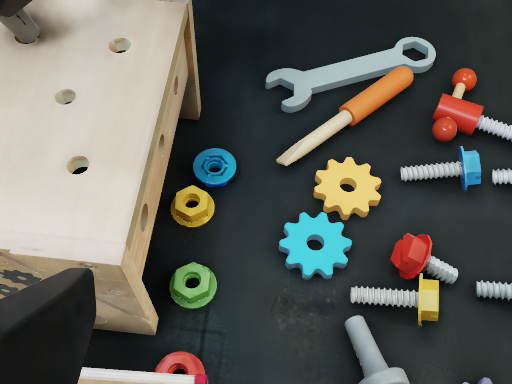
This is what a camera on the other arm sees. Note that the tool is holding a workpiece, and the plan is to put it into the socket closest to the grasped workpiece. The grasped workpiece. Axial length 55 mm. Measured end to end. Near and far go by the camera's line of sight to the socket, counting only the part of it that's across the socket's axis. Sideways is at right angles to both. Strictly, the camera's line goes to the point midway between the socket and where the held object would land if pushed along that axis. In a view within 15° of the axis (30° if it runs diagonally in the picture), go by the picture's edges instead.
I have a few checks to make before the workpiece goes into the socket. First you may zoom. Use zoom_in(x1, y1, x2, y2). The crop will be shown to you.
zoom_in(0, 0, 100, 100)
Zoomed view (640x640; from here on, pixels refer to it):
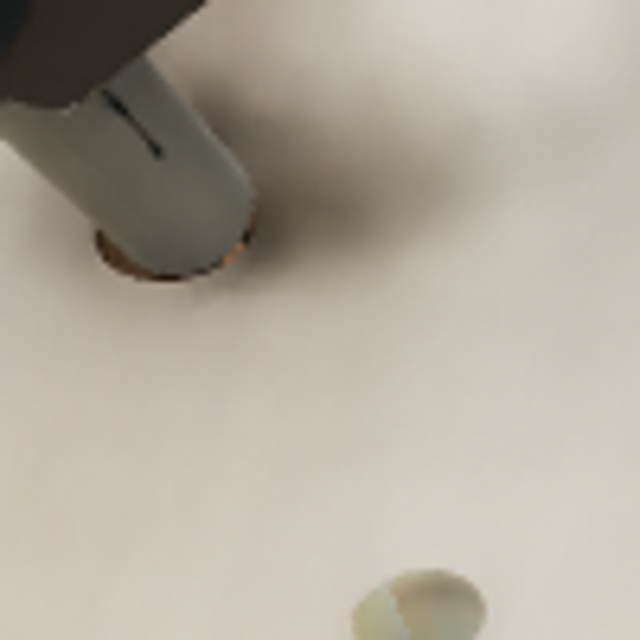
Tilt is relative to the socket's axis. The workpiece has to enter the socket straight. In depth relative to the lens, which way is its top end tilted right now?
Toward the lens
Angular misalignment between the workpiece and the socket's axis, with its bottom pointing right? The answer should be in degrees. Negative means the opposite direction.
13.6
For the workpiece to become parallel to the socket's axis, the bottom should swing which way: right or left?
Left
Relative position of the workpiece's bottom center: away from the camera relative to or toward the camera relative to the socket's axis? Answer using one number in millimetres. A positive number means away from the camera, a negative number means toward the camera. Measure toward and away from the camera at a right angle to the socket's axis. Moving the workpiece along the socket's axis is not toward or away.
-4.1
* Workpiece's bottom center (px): (186, 212)
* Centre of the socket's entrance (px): (175, 224)
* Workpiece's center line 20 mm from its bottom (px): (86, 107)
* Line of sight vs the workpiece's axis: 37.8 degrees
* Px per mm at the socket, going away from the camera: 6.9
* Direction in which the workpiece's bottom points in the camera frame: [0.08, 0.22, 0.97]
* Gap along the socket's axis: 4.5 mm
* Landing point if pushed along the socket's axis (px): (200, 246)
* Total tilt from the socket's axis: 19.5 degrees
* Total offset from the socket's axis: 4.3 mm
